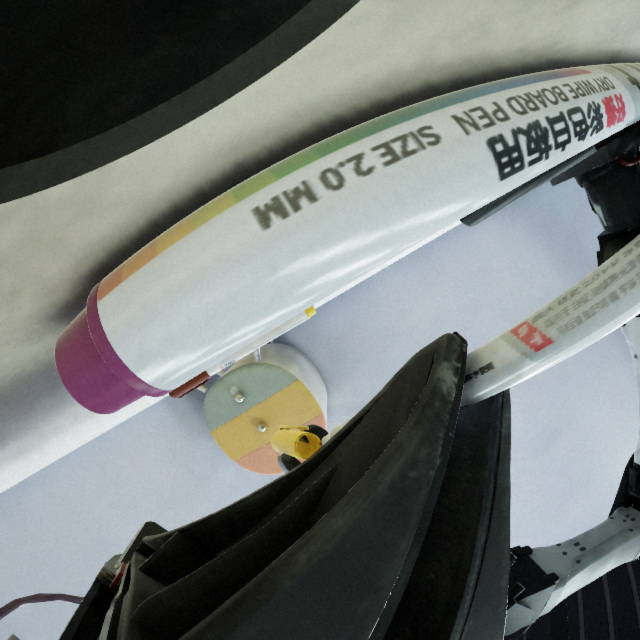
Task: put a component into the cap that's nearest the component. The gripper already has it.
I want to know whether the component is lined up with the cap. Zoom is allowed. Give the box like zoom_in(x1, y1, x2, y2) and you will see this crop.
zoom_in(250, 390, 350, 490)
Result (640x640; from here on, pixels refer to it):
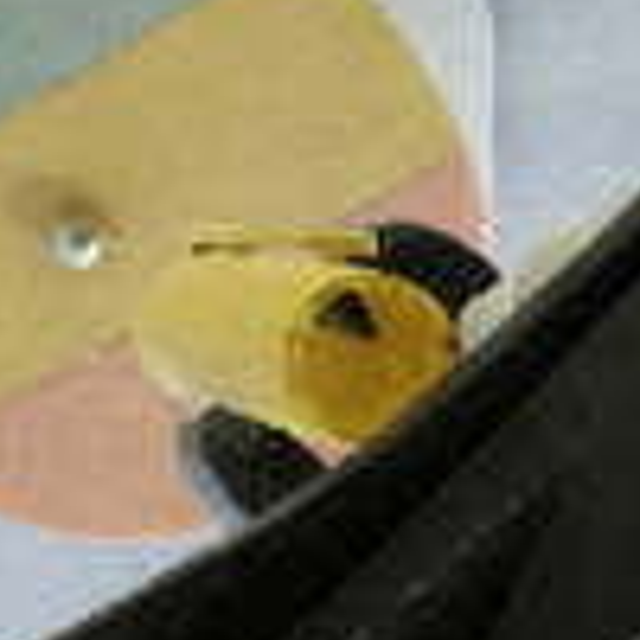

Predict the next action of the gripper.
Swing the component's back end 15° toward the bottom of the picture and 7° nearer to the camera, pivoting on its leading end. Shift the component 2 mm toward the bottom of the picture and 2 mm nearer to the camera. Then slide it straight in.
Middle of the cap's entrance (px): (372, 361)
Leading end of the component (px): (451, 347)
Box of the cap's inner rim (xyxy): [297, 284, 446, 437]
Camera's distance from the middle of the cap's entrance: 12.3 cm
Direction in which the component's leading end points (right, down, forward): [-0.49, 0.49, 0.72]
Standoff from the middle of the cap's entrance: 7 mm
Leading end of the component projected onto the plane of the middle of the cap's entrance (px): (412, 341)
